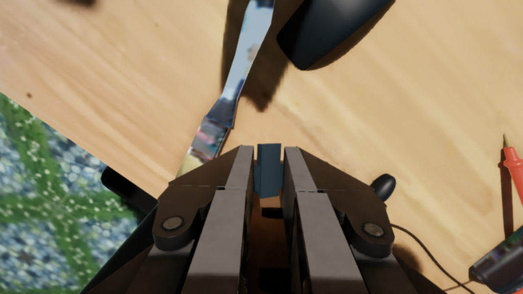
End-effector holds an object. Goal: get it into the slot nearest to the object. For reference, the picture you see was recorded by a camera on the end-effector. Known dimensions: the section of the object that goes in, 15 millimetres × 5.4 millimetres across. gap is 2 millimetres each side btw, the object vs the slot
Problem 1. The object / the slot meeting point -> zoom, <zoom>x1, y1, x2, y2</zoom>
<zoom>180, 120, 320, 260</zoom>
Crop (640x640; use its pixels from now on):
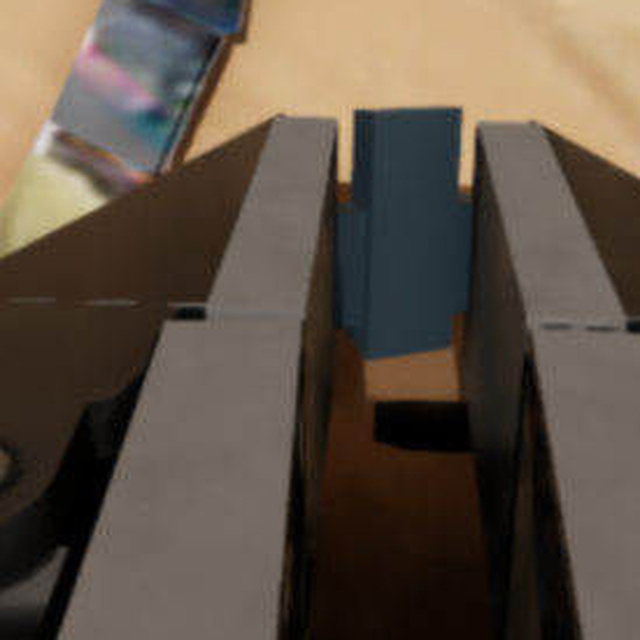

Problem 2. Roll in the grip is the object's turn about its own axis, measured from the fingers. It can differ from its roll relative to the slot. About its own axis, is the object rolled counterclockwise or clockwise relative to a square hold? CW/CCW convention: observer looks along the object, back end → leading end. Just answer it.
Counterclockwise

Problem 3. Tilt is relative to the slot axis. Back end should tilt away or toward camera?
toward

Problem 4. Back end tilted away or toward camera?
away

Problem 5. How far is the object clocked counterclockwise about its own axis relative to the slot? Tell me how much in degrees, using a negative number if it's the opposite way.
24.9

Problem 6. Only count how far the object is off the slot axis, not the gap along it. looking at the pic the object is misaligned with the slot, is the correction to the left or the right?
to the right

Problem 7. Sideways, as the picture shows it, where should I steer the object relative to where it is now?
Further right

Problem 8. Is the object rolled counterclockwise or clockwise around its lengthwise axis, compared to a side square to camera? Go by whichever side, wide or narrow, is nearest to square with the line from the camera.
Counterclockwise

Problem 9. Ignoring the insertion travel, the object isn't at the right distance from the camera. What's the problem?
It's too close to the camera.
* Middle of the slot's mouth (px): x=460, y=425
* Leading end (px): x=398, y=344
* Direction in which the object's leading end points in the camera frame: [-0.02, 0.98, 0.18]
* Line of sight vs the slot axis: 55.2°
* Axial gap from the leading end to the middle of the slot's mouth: 14 mm
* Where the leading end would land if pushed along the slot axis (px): x=395, y=460
